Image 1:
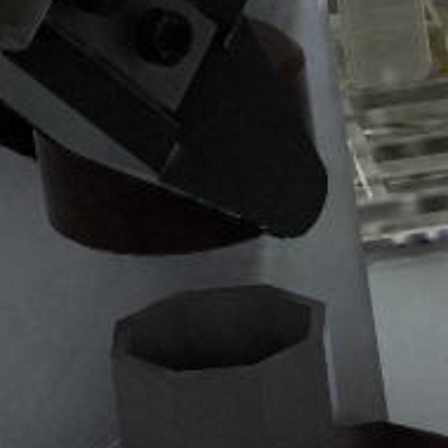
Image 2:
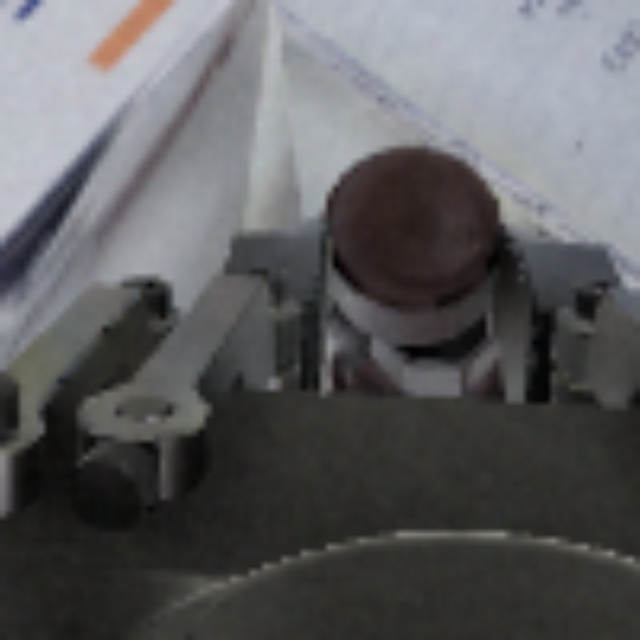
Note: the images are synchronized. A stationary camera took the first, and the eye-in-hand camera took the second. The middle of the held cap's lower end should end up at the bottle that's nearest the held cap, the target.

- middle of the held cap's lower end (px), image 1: [185, 202]
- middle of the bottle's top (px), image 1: [219, 330]
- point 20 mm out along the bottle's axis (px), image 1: [196, 142]
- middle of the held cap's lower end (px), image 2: [411, 264]
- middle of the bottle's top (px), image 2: [438, 307]
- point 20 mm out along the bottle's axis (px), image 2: [444, 254]
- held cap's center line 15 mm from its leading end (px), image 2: [415, 222]
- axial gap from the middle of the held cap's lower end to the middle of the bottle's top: 0.0119 m
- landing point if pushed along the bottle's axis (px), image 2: [409, 295]
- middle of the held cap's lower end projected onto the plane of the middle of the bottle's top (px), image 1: [199, 313]
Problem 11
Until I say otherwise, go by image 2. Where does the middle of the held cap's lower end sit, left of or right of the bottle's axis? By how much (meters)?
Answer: left, 0.0049 m
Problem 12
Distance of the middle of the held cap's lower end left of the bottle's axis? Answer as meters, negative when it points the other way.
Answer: +0.0049
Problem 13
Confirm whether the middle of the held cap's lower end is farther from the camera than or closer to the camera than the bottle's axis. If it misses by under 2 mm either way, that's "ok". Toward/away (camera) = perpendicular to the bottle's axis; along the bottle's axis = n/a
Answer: ok
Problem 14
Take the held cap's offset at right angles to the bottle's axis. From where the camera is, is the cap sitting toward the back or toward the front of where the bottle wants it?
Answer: back
